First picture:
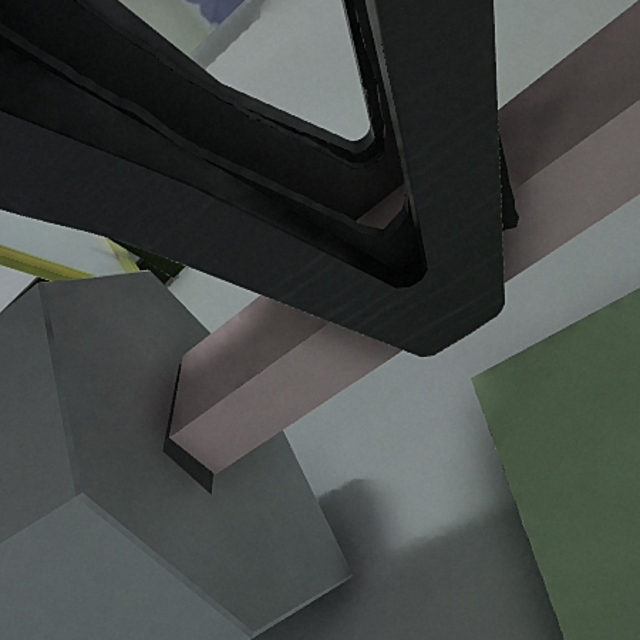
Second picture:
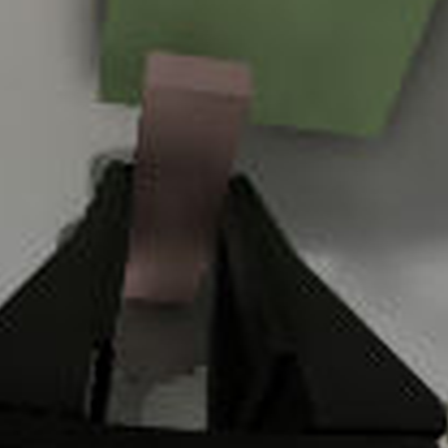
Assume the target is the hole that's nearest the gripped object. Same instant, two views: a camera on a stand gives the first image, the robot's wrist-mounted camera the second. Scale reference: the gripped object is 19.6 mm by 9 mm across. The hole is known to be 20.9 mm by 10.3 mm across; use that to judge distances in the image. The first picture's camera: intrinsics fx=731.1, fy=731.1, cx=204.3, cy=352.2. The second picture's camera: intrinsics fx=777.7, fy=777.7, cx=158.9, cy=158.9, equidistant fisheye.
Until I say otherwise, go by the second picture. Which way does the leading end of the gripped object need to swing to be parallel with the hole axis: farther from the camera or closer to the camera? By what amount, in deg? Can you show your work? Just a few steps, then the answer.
If it were straight, the gripped object would be seen about 35° from end-on
It's seen about 32° from end-on
Its rear end leans 35 - 32 = 3° closer to the camera, so its leading end points farther from the camera
Final answer: 3° closer
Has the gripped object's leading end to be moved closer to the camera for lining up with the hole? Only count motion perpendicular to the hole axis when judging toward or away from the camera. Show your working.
The second picture: leading end at (156, 286), hole at (154, 285)
The first picture: leading end at (197, 411), hole at (194, 425)
Let g be the gap along the axis, d the offset away from the second picture's camera, and s the offset to the right in the second picture
s ≈ 0.5 mm
In the second picture it looks -0.1 mm out along the axis: 0.58 g + 0.82 d = -0.1
In the first picture it looks 1.4 mm out along the axis: 0.88 g + 0.19 d - 0.44 s = 1.4
Solving: g = 2.2 mm, d = -1.7 mm
Final answer: No
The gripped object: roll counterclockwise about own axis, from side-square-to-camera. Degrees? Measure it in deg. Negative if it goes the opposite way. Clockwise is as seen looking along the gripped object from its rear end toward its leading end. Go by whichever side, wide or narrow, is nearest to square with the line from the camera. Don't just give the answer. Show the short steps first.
Across its leading end, its midline runs from (118, 282) to (193, 289)
Square to the camera, that would run from (119, 278) to (193, 293)
So it's rolled about 7° counterclockwise
Final answer: 7
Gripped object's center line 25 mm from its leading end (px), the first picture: (330, 315)
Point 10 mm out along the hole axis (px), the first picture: (246, 393)
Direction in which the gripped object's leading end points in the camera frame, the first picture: [-0.71, 0.55, 0.44]
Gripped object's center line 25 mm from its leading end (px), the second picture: (167, 231)
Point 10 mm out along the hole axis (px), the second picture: (158, 263)
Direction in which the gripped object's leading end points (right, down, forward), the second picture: [-0.11, 0.64, 0.76]
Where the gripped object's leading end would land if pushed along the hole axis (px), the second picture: (155, 290)
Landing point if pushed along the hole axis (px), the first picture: (186, 419)
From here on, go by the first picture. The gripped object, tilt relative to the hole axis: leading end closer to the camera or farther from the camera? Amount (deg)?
2° farther
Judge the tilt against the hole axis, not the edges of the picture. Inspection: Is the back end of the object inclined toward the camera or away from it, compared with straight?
The back end is inclined 2° toward the camera.
